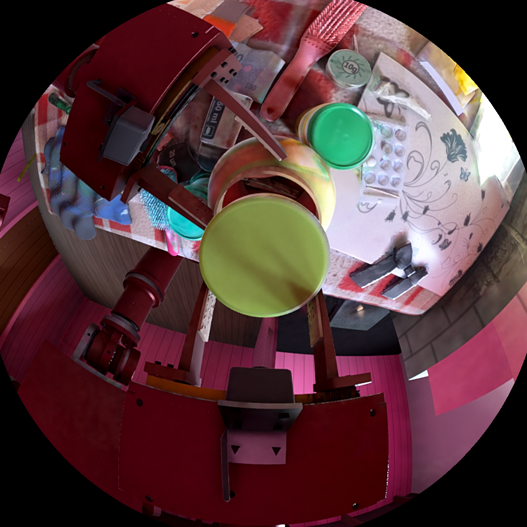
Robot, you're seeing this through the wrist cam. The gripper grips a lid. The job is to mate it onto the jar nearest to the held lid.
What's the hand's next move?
Swing the lid's back end 3° to the left and 17° further from the camera, pivoting on its leading end. Shift the lid 2 mm to the left and 14 mm nearer to the camera. Then guide it straight on.
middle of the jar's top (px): [266, 224]
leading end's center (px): [264, 255]
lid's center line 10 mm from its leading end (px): [264, 261]
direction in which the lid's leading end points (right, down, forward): [0.01, -0.41, 0.91]
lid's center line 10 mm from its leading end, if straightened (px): [263, 265]
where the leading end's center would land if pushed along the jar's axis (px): [266, 241]
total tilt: 18°
